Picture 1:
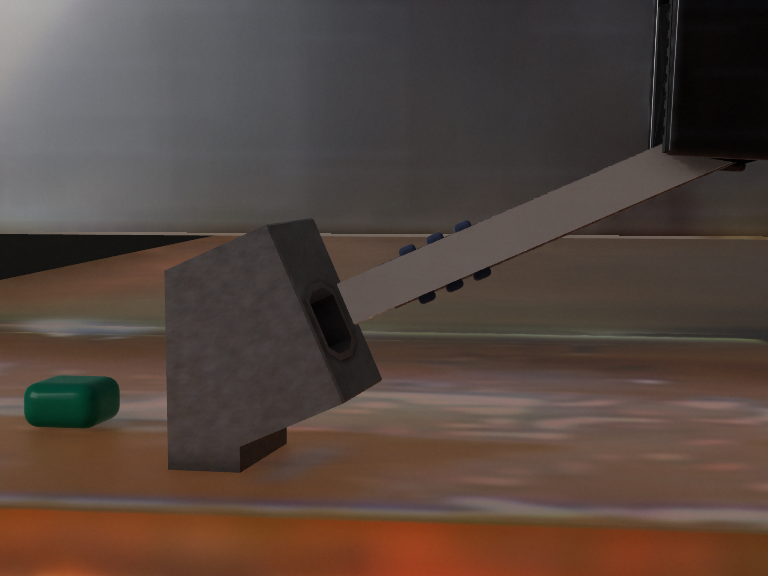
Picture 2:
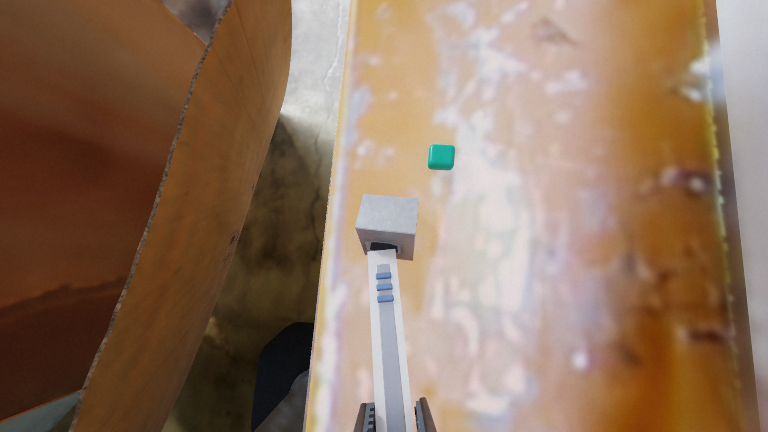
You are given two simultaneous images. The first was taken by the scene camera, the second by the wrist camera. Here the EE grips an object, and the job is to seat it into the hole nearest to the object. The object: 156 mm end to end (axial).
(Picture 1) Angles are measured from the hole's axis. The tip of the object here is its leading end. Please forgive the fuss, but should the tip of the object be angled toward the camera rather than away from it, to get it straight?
No
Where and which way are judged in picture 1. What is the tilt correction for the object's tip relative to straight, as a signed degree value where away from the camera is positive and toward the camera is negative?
+14°
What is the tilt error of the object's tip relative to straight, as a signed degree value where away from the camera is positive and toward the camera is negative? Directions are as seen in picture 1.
-14°
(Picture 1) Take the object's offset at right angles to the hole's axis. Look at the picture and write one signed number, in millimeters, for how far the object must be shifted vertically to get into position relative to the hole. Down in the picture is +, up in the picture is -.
+1.9 mm
